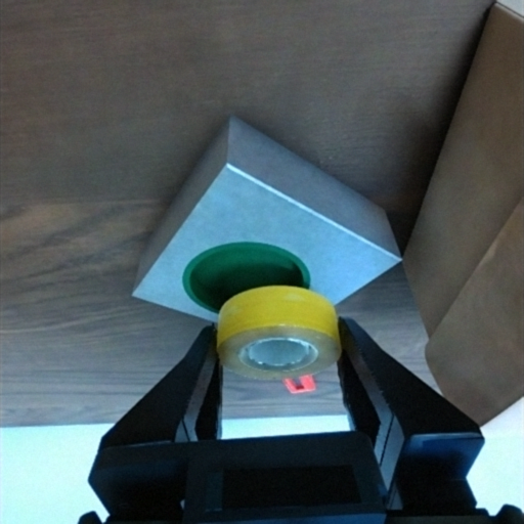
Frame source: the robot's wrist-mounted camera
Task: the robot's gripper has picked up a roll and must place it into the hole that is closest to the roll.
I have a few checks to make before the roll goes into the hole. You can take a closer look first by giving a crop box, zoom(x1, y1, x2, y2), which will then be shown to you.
zoom(120, 170, 410, 460)
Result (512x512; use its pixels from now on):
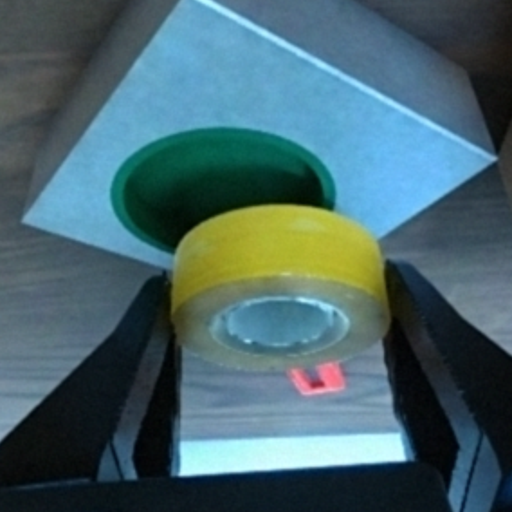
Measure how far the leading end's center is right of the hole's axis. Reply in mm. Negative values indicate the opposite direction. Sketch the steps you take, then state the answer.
Leading end at (277, 262), hole at (224, 203)
Gap along the axis ≈ 16.6 mm
Pushed straight in, it lands at (274, 212)
Its miss has a component of 49.8 px right
Scale that way ≈ 3.54 px/mm
Offset = 49.8 / 3.54 = 14.1 mm
Answer: +14.1
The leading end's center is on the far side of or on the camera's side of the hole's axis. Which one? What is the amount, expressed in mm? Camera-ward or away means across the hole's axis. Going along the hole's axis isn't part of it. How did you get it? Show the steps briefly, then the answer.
Leading end at (277, 262), hole at (224, 203)
Gap along the axis ≈ 16.6 mm
Pushed straight in, it lands at (274, 212)
Its miss has a component of 10.2 px away from the camera
Scale that way ≈ 2.1 px/mm
Offset = 10.2 / 2.1 = 4.9 mm
Answer: far side, 4.9 mm
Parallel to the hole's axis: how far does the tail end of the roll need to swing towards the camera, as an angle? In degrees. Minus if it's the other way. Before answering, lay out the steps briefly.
If it were straight, the roll would be seen about 59° from end-on
It's seen about 60° from end-on
Its tail end leans 60 - 59 = 1° away from the camera, so its leading end points towards the camera
Answer: +1
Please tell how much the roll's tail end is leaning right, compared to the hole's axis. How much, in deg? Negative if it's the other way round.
-1
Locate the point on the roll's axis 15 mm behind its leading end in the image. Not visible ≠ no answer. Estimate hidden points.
(279, 314)
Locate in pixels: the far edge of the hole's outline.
(228, 256)
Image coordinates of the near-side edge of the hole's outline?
(218, 135)
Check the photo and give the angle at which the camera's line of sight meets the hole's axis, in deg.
53°
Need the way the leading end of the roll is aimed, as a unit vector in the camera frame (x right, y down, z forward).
[-0.01, -0.78, 0.63]
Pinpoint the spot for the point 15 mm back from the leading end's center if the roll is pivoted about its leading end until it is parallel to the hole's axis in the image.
(280, 313)
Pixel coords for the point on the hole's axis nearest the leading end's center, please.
(223, 254)
